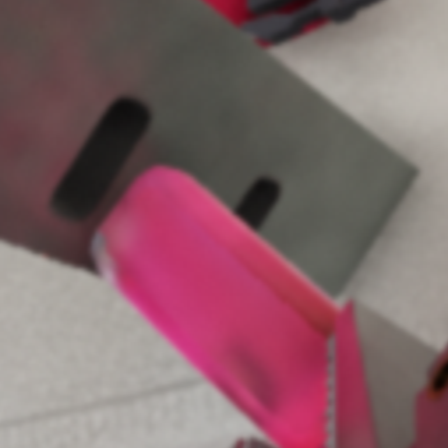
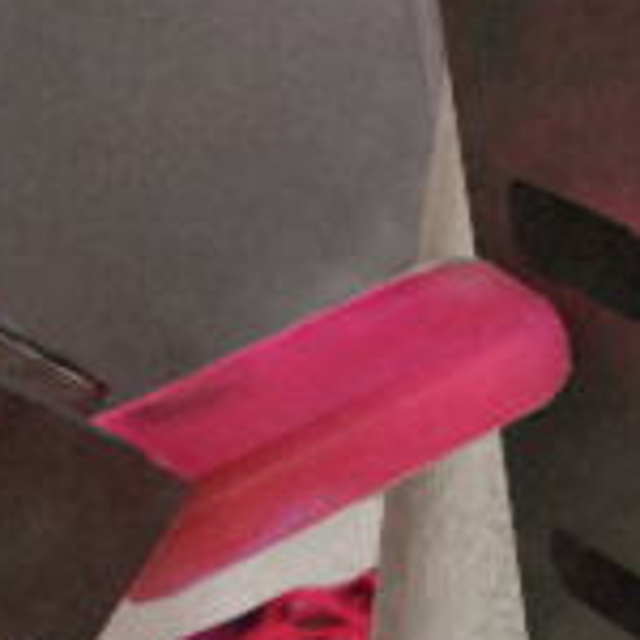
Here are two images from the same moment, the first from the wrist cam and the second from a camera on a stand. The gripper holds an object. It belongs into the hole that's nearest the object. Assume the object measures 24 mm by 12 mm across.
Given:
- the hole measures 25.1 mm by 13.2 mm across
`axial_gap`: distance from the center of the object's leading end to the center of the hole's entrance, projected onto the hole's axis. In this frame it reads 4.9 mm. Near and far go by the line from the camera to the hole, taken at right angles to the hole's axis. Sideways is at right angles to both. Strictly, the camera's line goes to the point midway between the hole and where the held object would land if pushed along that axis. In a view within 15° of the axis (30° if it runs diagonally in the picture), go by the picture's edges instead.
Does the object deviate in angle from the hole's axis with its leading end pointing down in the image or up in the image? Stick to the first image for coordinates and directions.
up
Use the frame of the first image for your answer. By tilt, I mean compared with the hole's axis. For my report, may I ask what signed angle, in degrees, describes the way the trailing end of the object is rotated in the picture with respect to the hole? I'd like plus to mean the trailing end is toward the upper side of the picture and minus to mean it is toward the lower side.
-5°
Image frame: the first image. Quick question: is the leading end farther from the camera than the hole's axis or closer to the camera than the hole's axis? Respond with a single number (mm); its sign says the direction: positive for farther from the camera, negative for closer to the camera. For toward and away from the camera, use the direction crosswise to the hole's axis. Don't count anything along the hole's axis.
9
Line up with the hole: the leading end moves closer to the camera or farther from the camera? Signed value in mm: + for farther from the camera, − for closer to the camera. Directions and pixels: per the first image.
-9
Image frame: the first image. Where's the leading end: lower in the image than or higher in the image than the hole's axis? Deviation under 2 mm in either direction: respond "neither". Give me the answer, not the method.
lower
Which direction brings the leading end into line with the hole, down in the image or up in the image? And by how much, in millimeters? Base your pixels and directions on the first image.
up, 4 mm
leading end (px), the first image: [127, 208]
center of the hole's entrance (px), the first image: [101, 159]
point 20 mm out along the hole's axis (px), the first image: [175, 215]
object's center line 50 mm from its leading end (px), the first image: [312, 379]
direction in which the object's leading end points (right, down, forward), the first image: [-0.72, -0.50, 0.48]
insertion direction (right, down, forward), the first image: [-0.77, -0.43, 0.46]
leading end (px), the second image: [526, 310]
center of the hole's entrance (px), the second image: [579, 249]
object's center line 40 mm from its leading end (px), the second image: [242, 452]
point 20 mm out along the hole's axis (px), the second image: [451, 326]
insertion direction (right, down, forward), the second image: [0.79, -0.36, 0.50]
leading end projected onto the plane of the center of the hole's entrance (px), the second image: [556, 292]
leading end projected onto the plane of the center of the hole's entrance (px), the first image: [110, 194]
